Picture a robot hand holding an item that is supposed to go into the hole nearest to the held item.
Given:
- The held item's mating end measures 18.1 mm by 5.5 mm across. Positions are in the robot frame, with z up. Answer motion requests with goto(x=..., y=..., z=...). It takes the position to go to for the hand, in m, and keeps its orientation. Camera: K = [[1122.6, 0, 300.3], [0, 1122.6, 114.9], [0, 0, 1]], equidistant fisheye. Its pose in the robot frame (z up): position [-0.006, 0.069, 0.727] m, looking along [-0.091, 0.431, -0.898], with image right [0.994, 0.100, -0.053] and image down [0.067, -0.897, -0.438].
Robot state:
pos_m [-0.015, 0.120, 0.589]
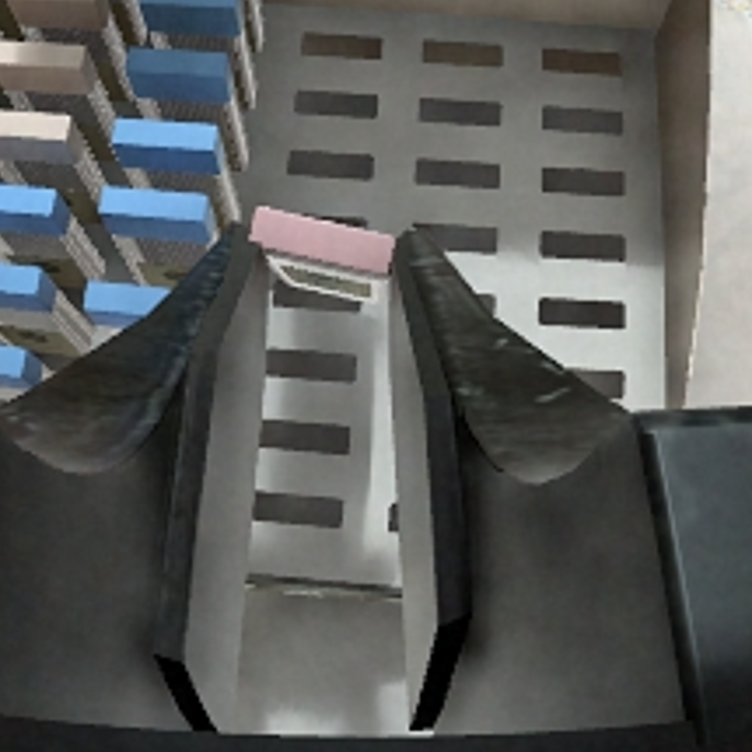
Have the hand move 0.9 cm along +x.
goto(x=-0.006, y=0.120, z=0.589)
